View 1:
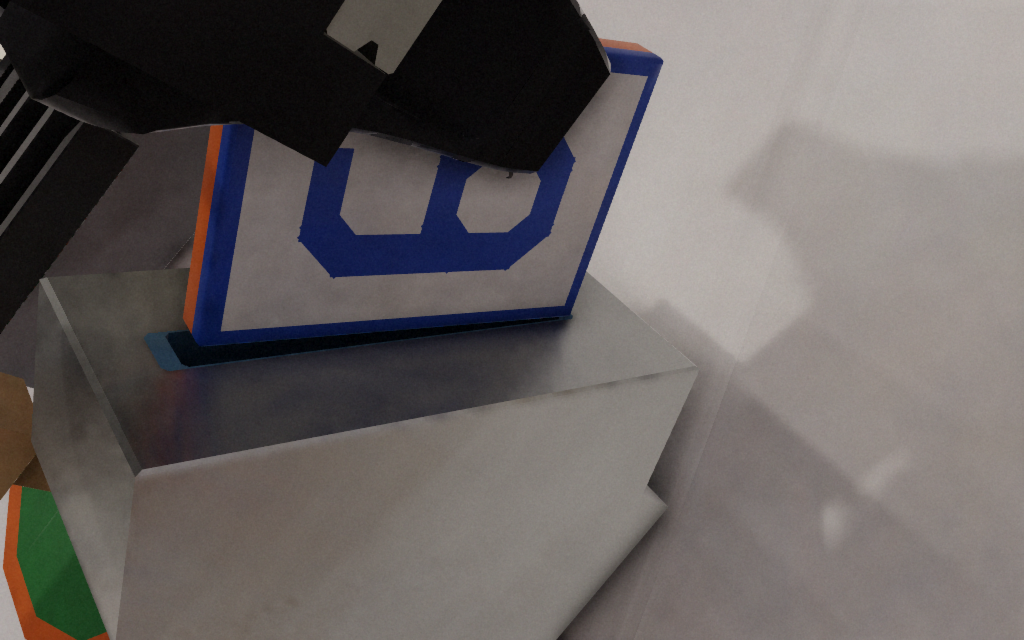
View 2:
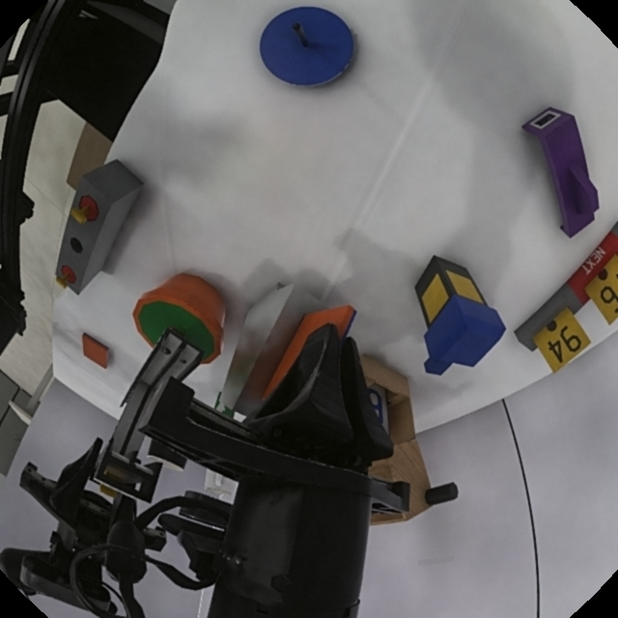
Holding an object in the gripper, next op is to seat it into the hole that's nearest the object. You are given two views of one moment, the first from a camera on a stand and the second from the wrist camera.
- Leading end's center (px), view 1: (397, 318)
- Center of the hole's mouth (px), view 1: (385, 325)
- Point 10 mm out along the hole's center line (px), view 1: (399, 273)
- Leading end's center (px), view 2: (288, 357)
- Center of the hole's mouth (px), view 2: (287, 361)
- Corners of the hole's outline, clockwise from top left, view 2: (303, 316), (311, 322), (271, 408), (261, 403)
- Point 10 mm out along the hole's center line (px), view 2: (294, 361)
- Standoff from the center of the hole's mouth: 0.3 mm
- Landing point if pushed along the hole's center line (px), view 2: (288, 357)
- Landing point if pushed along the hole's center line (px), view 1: (397, 320)

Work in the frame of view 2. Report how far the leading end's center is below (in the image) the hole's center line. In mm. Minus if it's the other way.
-2.9

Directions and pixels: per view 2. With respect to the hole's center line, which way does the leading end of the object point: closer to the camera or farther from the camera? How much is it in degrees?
0°

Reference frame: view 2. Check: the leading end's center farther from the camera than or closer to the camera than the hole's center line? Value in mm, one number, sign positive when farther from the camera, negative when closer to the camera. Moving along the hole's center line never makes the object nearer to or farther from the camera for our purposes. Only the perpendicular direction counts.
0.3

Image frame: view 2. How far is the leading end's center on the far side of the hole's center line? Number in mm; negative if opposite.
0.3

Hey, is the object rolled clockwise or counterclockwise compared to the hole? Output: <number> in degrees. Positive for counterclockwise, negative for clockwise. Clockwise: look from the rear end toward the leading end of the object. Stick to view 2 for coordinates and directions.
-2

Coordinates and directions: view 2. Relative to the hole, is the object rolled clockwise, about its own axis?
Yes

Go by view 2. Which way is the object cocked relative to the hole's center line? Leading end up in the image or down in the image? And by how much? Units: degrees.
1° down

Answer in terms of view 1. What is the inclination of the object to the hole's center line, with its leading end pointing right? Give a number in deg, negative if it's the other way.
0

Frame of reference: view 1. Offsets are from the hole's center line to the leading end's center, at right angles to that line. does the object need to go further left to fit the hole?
yes

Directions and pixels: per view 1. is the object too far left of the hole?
no
